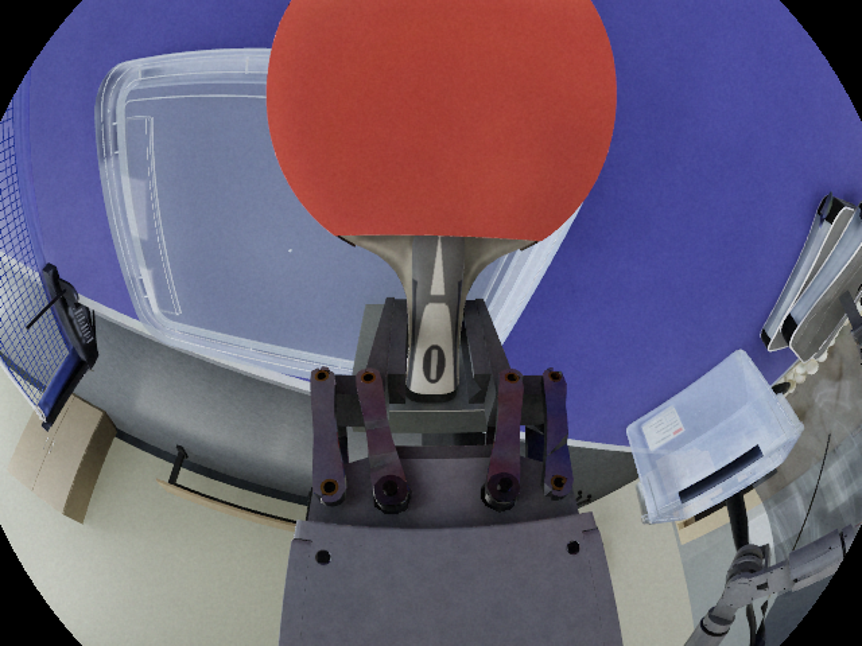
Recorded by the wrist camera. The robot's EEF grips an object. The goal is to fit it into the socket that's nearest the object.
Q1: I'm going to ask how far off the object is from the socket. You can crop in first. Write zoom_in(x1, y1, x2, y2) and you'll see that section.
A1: zoom_in(330, 190, 570, 430)
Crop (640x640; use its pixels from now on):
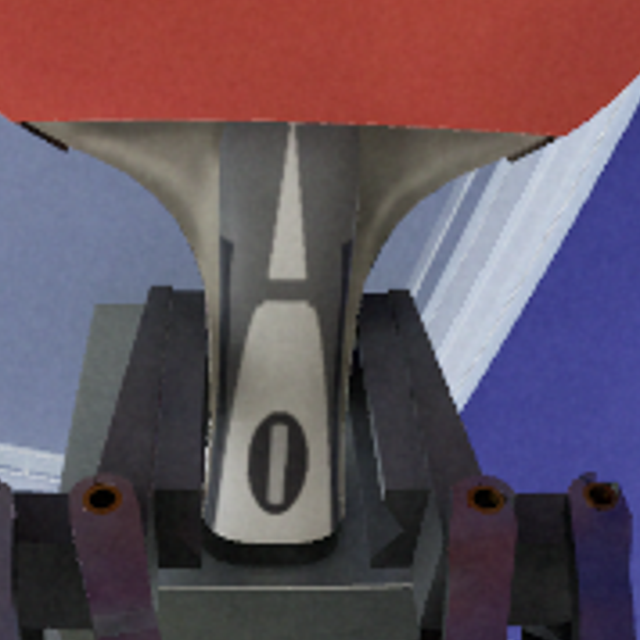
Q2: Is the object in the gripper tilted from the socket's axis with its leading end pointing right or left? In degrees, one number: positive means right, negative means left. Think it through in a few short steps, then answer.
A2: Leading end at (272, 509)
50 mm back along its center line: (280, 341)
If it were straight, that would be at (277, 359)
The difference has a component of 2.8 px right
At about 4.91 px/mm, that's 2.8 / 4.91 = 0.6 mm
Its back end leans asin(0.6 / 50) = 1° that way, so its leading end points left
=> -1
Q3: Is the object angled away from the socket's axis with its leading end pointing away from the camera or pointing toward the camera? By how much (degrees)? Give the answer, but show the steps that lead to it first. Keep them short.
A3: If it were straight, the object would be seen about 37° from end-on
It's seen about 44° from end-on
Its back end leans 44 - 37 = 7° away from the camera, so its leading end points toward the camera
=> toward, 7°
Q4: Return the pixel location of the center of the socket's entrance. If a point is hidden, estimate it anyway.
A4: (269, 525)
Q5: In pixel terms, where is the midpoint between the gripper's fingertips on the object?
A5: (279, 334)
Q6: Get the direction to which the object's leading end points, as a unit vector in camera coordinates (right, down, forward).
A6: [-0.03, 0.81, 0.58]
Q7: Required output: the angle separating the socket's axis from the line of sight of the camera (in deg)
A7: 36°
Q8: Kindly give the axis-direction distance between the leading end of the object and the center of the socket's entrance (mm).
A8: 2.2 mm
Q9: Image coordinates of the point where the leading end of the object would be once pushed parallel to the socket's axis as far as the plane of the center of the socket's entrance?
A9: (271, 515)
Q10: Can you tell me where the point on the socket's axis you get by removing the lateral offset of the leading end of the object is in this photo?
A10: (269, 519)
